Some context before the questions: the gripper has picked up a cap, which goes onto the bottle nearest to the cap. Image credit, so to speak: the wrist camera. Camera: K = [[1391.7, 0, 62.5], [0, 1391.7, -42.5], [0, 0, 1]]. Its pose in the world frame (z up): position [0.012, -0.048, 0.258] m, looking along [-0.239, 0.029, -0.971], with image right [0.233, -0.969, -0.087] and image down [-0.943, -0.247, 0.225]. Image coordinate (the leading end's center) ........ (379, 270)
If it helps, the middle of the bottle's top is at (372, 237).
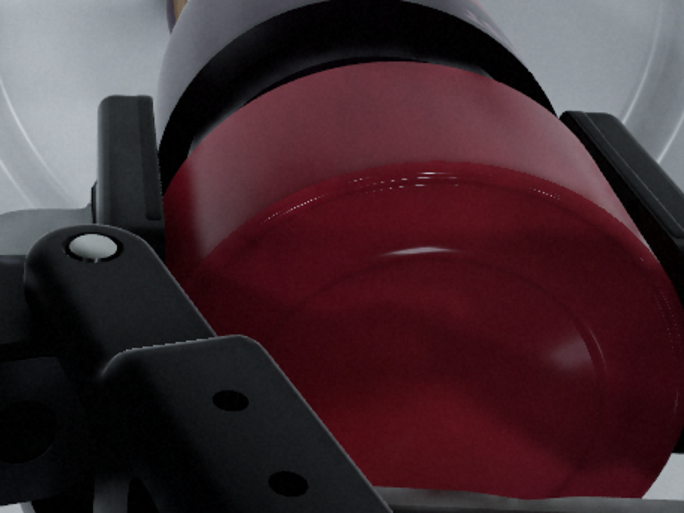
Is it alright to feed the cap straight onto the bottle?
Not yet. Swing the cap's back end 8.8° nearer to the camera, pivoting on its leading end. Move the cap 0.8 mm nearer to the camera. Then slide it straight on.
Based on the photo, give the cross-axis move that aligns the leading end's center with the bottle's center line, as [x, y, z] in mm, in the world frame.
[0.9, 0.2, 0.0]
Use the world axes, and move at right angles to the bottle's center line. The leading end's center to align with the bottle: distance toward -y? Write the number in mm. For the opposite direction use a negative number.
-0.2
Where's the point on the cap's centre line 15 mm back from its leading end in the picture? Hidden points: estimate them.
(406, 359)
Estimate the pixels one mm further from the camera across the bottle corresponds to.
8.4
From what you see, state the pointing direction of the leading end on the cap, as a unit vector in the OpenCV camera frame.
[0.04, -0.37, 0.93]
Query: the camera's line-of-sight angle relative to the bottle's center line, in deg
25.2
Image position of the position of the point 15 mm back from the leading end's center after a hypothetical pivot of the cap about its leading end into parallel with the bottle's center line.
(400, 339)
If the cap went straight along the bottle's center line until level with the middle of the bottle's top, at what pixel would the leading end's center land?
(371, 245)
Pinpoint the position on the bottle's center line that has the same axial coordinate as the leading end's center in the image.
(379, 262)
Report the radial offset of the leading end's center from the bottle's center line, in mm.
0.9
